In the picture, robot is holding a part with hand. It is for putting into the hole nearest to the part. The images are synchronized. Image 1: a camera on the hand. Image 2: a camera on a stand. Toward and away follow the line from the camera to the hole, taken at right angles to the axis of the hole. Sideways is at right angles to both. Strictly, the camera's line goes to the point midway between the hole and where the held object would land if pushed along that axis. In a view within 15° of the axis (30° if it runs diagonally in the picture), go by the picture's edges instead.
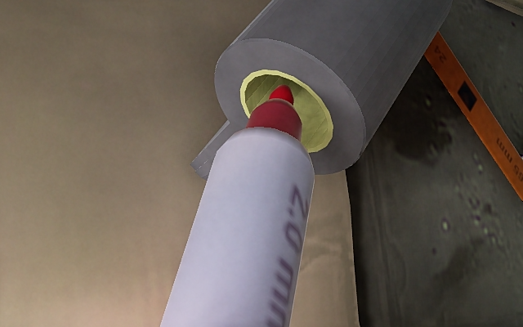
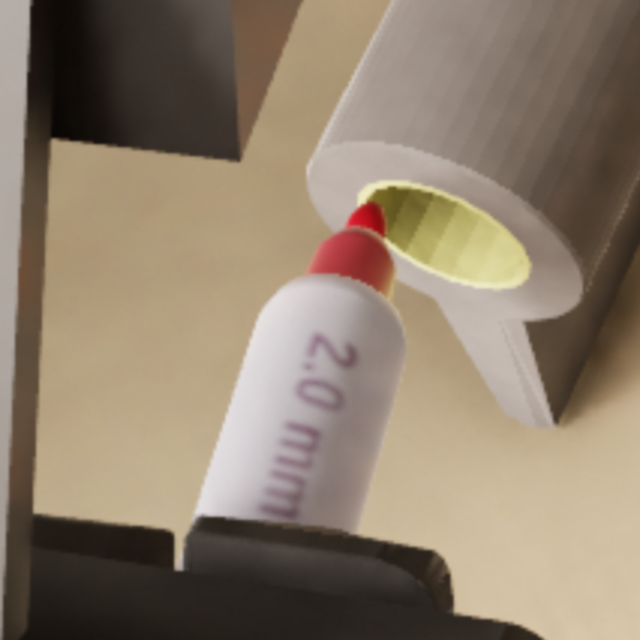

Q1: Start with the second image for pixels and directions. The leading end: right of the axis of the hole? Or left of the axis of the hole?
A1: left

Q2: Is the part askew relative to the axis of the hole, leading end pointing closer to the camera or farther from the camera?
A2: farther

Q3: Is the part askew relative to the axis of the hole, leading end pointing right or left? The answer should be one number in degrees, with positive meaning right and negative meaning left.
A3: -7

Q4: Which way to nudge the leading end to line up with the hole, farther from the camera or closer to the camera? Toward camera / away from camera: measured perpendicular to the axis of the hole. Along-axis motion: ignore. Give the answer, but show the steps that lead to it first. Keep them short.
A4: The second image: leading end at (373, 206), hole at (443, 235)
The first image: leading end at (284, 88), hole at (285, 113)
Let g be the gap along the axis, d the offset away from the second image's camera, and s the offset to the right in the second image
s ≈ -8.2 mm
In the second image it looks 0.5 mm out along the axis: 0.91 g + 0.42 d = 0.5
In the first image it looks -2.8 mm across the axis (right is positive): -0.62 d + 0.79 s = -2.8
Solving: g = 3.3 mm, d = -5.9 mm
Final answer: farther
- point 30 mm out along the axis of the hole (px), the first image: (198, 225)
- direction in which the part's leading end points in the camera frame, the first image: [0.19, -0.74, 0.65]
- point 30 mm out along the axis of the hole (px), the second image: (331, 466)
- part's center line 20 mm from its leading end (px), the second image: (332, 341)
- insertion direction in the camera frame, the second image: [0.45, -0.79, 0.42]
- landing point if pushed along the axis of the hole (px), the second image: (385, 181)
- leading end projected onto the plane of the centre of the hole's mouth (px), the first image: (293, 77)
